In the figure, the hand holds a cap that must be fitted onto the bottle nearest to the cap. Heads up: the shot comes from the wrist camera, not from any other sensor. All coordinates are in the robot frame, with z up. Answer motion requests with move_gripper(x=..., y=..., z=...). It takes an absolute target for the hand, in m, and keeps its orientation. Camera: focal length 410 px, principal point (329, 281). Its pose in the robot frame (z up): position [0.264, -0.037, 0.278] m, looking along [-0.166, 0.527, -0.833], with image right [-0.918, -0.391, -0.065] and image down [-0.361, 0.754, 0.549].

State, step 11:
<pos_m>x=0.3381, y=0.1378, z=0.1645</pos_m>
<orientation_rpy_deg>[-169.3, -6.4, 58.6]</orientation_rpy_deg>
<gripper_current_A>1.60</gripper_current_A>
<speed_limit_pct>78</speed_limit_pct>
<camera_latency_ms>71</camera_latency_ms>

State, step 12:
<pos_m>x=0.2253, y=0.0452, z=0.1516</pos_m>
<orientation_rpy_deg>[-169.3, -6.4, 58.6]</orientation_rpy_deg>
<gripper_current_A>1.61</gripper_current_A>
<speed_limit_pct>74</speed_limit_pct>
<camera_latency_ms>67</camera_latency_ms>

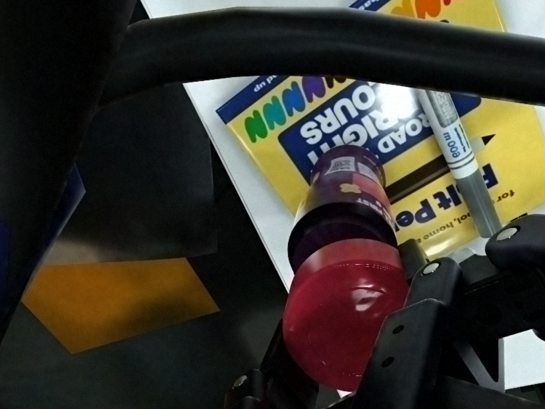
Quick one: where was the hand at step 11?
x=0.3381, y=0.1378, z=0.1645
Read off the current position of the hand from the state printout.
x=0.2253, y=0.0452, z=0.1516
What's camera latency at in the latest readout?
67 ms
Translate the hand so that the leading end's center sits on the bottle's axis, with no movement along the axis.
move_gripper(x=0.2304, y=0.0506, z=0.1516)
